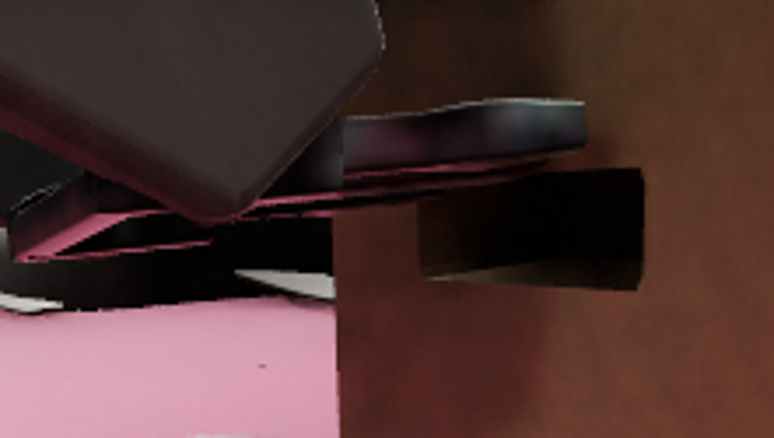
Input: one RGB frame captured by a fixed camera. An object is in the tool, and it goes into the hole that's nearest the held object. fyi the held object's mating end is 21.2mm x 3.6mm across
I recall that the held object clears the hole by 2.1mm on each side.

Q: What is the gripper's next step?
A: Swing the object's back end 3 degrees down in the image and 2 degrees closer to the camera, pivoting on its leading end. Twist it 9 degrees clockwise, as seen from its back end. Shift the object 5.2 mm down in the image and 2.4 mm farther from the camera. Then slide it straight in.

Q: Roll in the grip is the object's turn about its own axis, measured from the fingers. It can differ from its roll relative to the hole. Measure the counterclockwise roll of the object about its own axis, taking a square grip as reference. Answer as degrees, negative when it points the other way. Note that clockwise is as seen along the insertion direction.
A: +2
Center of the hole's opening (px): [518, 229]
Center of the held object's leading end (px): [534, 151]
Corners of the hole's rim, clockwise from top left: [417, 178], [645, 166], [642, 292], [418, 279]
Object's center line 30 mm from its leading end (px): [126, 188]
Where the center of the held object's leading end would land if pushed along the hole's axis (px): [537, 151]
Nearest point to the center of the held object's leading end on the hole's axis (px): [515, 230]
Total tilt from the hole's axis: 3 degrees
